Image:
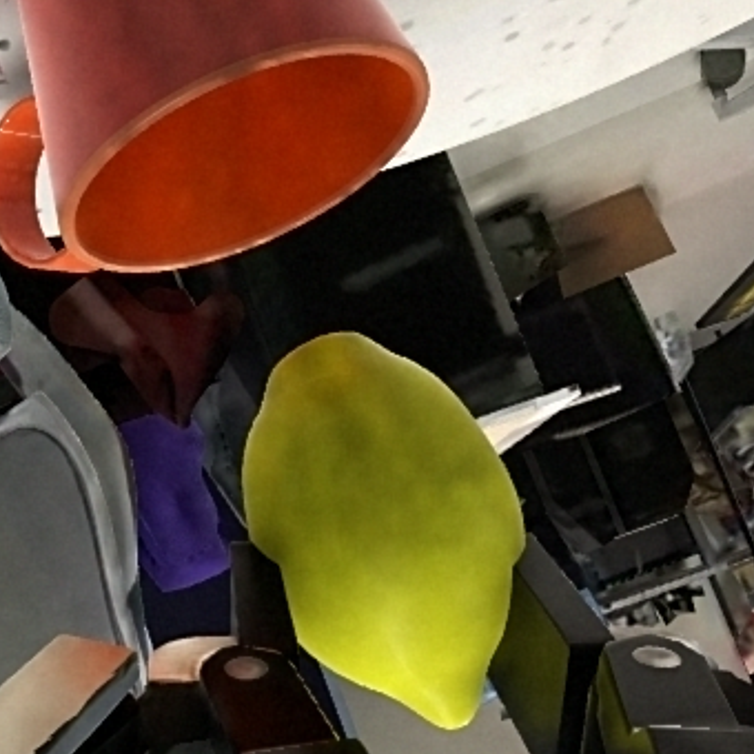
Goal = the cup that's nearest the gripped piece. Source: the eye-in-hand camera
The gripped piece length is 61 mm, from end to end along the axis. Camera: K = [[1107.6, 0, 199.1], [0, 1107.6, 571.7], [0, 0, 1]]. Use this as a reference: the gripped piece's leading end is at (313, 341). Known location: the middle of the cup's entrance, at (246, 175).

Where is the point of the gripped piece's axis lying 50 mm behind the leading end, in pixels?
(430, 655)
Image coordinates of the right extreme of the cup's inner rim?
(417, 97)
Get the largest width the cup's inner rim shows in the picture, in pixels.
370 px
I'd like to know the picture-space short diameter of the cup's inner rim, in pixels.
155 px
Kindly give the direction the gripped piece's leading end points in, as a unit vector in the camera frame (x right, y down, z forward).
[-0.34, -0.94, 0.04]
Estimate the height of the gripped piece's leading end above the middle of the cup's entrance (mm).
26.3 mm
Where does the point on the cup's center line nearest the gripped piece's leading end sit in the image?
(309, 335)
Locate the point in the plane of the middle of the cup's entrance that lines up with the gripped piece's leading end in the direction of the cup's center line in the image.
(251, 185)
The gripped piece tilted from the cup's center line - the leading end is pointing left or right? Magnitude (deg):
Right, 1°
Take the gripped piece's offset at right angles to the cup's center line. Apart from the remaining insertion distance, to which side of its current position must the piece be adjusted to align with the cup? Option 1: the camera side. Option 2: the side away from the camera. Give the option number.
1
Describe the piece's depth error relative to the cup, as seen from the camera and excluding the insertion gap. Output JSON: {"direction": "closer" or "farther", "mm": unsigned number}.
{"direction": "farther", "mm": 3.9}
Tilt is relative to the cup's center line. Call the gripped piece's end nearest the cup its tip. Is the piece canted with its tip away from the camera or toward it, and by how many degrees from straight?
Tip toward the camera, 4°
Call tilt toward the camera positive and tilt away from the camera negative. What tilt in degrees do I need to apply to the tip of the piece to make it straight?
-4°
